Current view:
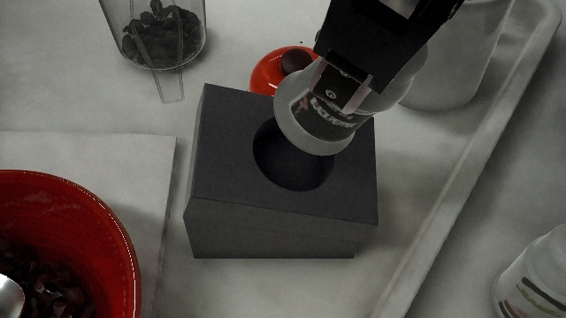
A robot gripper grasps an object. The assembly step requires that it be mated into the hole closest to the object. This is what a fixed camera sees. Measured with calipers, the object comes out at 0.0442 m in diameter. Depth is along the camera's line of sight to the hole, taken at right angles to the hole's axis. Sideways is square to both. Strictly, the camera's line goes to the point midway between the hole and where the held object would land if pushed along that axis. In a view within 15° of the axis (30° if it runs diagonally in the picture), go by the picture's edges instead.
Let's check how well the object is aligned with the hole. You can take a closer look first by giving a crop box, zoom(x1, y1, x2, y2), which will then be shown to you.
zoom(200, 60, 370, 230)
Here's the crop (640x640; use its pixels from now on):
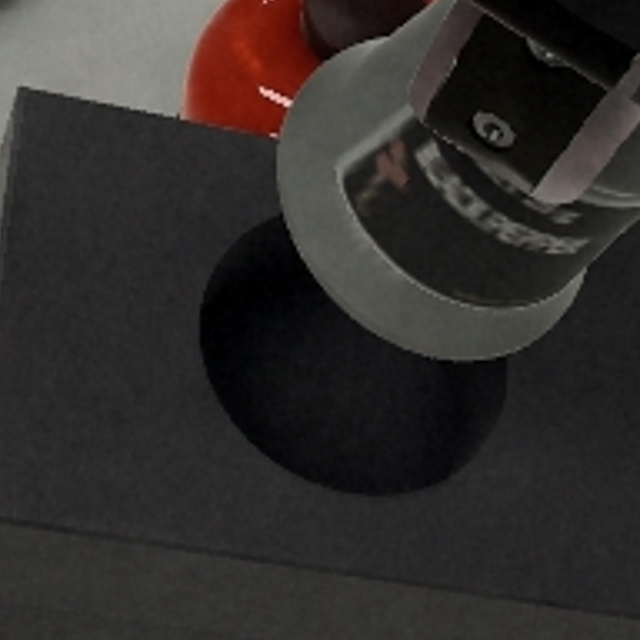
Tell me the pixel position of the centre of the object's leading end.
(431, 201)
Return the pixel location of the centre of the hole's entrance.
(356, 346)
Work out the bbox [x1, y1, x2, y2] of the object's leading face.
[273, 46, 579, 362]
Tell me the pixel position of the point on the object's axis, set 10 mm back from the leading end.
(469, 168)
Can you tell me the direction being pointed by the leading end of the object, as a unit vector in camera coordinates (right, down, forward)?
[-0.42, 0.34, 0.84]
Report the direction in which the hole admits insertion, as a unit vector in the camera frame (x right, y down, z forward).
[-0.28, 0.44, 0.85]
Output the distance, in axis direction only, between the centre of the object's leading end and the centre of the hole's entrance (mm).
34.4 mm
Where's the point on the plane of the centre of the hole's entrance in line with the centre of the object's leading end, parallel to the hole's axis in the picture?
(350, 323)
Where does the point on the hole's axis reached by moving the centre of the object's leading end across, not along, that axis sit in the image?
(437, 225)
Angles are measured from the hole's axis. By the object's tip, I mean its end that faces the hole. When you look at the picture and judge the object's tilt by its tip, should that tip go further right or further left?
The tip should go further right.
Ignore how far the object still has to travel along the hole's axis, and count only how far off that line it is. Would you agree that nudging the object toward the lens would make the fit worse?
No
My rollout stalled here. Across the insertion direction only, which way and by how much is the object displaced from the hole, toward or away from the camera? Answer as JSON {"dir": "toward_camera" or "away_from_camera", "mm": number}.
{"dir": "away_from_camera", "mm": 2.7}
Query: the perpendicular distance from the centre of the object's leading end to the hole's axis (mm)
3.6 mm
